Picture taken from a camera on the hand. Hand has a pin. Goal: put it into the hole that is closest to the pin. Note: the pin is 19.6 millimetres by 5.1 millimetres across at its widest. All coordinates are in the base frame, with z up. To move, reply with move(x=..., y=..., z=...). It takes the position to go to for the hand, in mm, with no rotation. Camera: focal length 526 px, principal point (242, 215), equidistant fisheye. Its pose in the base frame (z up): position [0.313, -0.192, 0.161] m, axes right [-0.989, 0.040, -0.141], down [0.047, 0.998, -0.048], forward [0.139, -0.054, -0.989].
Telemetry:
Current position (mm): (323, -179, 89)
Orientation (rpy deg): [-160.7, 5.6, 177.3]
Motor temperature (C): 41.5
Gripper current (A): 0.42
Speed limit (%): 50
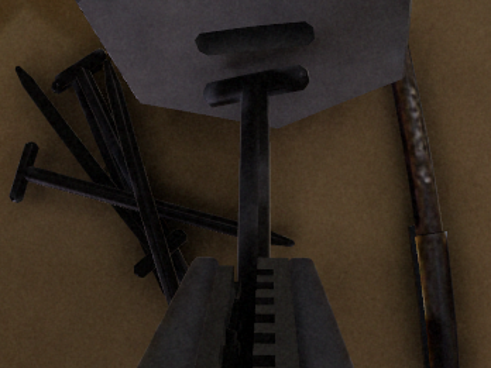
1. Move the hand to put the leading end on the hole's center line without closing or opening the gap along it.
move(x=322, y=-181, z=93)

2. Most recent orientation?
[-160.7, 5.6, 177.3]

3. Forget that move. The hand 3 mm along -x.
move(x=320, y=-179, z=89)
